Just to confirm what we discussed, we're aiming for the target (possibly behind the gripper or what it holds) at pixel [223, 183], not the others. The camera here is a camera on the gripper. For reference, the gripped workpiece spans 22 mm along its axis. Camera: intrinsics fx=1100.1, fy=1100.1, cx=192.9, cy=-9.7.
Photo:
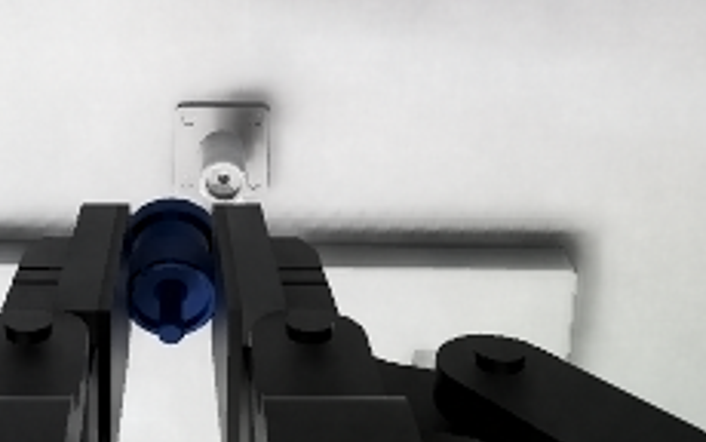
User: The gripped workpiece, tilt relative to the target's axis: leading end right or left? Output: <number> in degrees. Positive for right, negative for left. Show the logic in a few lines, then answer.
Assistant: Leading end at (171, 236)
20 mm back along its center line: (170, 326)
If it were straight, that would be at (168, 305)
The difference has a component of 1.5 px right
At about 7.61 px/mm, that's 1.5 / 7.61 = 0.2 mm
Its rear end leans asin(0.2 / 20) = 1° that way, so its leading end points left
Answer: -1

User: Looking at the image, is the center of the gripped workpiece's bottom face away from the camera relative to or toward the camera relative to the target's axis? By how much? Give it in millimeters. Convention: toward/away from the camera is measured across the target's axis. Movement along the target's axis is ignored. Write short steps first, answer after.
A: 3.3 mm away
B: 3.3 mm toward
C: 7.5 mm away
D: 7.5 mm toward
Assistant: Leading end at (171, 236), target at (223, 183)
Gap along the axis ≈ 26.7 mm
Pushed straight on, it lands at (174, 166)
Its miss has a component of 17.9 px toward the camera
Scale that way ≈ 5.41 px/mm
Offset = 17.9 / 5.41 = 3.3 mm
Answer: B

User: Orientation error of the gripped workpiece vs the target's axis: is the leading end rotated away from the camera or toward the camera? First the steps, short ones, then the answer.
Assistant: Leading end at (171, 236)
20 mm back along its center line: (170, 326)
If it were straight, that would be at (168, 305)
The difference has a component of 22.7 px away from the camera
At about 6.89 px/mm, that's 22.7 / 6.89 = 3.3 mm
Its rear end leans asin(3.3 / 20) = 9° that way, so its leading end points toward the camera
Answer: Toward

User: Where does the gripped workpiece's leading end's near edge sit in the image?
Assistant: (170, 195)

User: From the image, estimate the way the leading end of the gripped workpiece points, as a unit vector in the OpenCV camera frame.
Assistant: [-0.02, -0.39, 0.92]

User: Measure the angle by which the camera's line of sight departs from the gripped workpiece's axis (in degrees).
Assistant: 35°

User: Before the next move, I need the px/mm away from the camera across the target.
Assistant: 5.4
